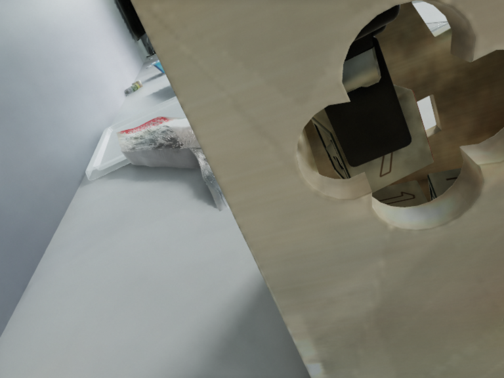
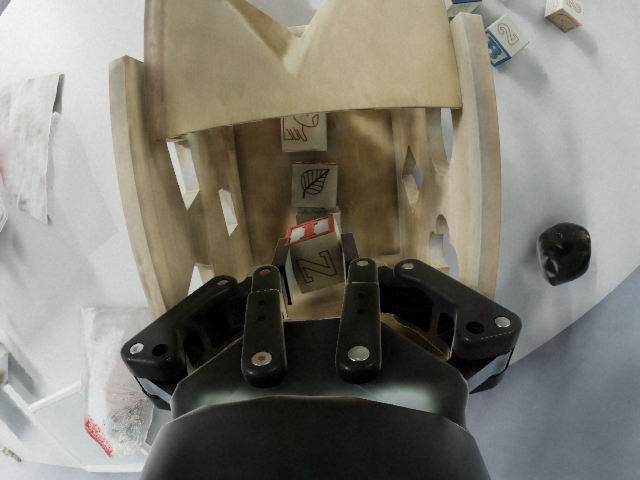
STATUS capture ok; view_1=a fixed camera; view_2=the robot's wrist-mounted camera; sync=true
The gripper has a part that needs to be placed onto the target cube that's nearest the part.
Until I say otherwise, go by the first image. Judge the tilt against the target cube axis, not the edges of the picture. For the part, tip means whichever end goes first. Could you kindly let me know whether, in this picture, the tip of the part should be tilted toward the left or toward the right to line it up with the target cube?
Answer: The tip should be tilted toward the left.
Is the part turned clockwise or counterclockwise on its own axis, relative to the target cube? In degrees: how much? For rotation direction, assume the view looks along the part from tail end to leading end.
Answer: Counterclockwise, 16°
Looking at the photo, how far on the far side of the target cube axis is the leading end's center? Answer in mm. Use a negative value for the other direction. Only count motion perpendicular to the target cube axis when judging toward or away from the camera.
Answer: 0
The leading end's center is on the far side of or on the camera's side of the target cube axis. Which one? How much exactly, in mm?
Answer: 0 mm
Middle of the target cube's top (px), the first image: (388, 204)
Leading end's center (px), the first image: (380, 167)
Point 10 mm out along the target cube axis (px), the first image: (384, 185)
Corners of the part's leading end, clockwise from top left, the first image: (334, 172), (397, 139), (436, 162), (359, 201)
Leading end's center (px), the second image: (318, 242)
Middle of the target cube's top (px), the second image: (319, 235)
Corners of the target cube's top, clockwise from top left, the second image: (295, 214), (341, 212), (342, 254), (298, 256)
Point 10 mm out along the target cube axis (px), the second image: (319, 238)
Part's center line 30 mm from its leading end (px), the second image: (317, 264)
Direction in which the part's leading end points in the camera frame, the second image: [0.01, -0.38, 0.92]
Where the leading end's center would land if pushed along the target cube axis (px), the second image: (319, 235)
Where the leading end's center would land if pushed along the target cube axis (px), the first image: (388, 204)
